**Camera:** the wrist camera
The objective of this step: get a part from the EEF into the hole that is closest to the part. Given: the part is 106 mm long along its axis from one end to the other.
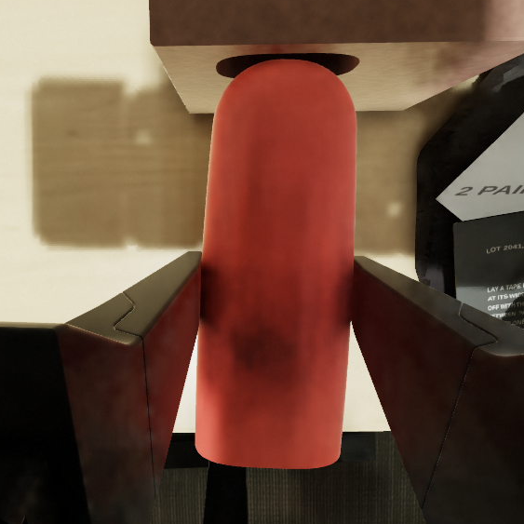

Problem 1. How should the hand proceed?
Swing the part's back end 3 degrees to the right and 7 degrees nearer to the camera, pivoting on its leading end. Move the part 9.7 mm further from the camera. Then push it straight in.
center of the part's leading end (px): (286, 61)
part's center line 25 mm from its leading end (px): (281, 167)
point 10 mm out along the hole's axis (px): (285, 106)
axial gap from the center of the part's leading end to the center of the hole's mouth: 1.4 mm
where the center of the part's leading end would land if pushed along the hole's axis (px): (286, 55)
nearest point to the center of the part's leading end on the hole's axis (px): (286, 73)
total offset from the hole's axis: 9.7 mm
